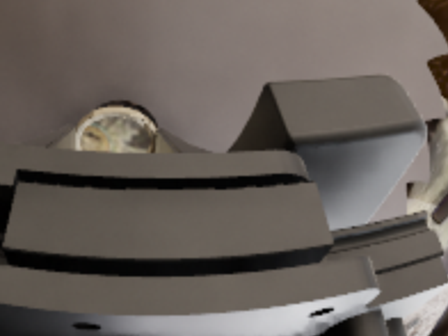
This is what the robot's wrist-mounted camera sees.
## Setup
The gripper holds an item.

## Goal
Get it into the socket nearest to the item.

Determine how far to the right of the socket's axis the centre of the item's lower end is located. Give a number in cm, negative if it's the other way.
-0.2
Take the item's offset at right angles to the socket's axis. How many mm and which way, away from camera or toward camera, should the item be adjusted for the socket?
3 mm away from the camera.
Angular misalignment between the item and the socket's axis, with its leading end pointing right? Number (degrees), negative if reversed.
1
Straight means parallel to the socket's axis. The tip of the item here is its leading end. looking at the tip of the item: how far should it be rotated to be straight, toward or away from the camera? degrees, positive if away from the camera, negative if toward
+19°
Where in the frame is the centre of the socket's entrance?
[120, 136]
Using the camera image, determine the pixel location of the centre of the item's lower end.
[115, 139]
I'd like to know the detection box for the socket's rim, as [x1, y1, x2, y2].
[80, 100, 159, 171]
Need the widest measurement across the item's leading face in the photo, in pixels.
84
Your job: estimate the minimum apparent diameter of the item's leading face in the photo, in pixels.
63
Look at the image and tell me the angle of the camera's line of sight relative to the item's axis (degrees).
39
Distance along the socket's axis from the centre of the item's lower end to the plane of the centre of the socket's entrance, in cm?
Unclear from this far: roughly 0.7 to 2.7 cm. A closer look would help.
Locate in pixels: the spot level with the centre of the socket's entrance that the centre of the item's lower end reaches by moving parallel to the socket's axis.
[116, 129]
